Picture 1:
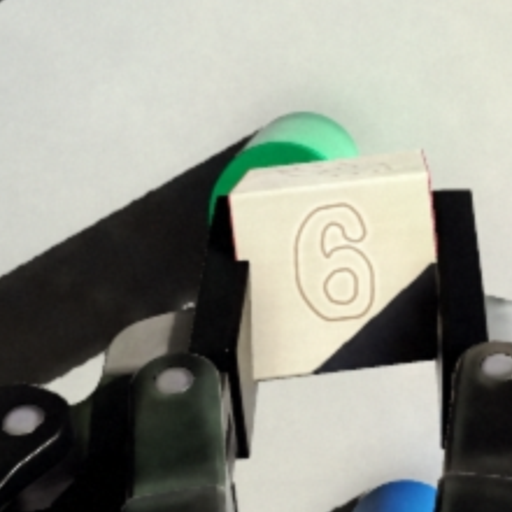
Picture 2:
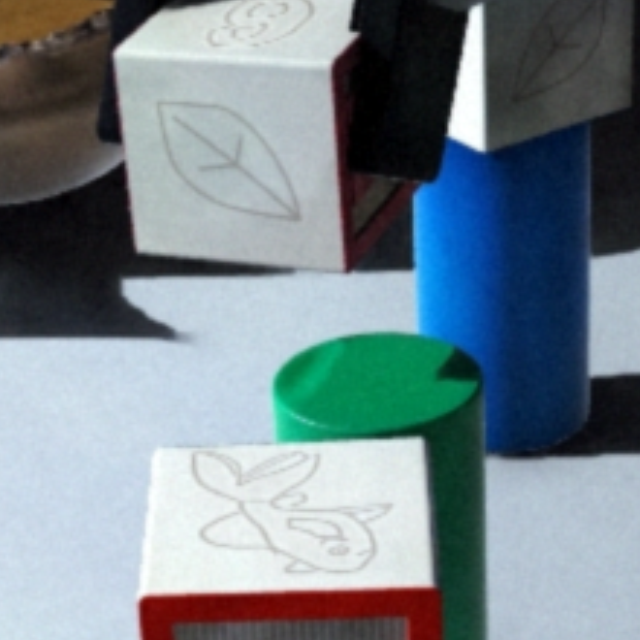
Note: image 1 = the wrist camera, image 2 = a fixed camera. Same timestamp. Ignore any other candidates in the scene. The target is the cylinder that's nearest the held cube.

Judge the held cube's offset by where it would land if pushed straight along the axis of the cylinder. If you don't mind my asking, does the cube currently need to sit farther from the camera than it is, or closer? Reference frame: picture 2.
closer
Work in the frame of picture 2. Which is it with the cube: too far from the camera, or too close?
Too far from the camera, 6.4 mm.
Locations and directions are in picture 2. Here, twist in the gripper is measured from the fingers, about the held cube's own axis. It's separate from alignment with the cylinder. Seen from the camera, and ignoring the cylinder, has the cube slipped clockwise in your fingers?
No
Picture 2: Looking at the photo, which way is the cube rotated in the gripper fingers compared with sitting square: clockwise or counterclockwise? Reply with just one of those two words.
counterclockwise
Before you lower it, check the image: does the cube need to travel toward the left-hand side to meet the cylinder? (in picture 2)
No
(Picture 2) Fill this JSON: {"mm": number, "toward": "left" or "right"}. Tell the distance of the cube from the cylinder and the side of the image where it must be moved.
{"mm": 12.0, "toward": "right"}
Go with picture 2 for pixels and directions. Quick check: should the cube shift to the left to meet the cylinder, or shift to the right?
It should shift to the right.
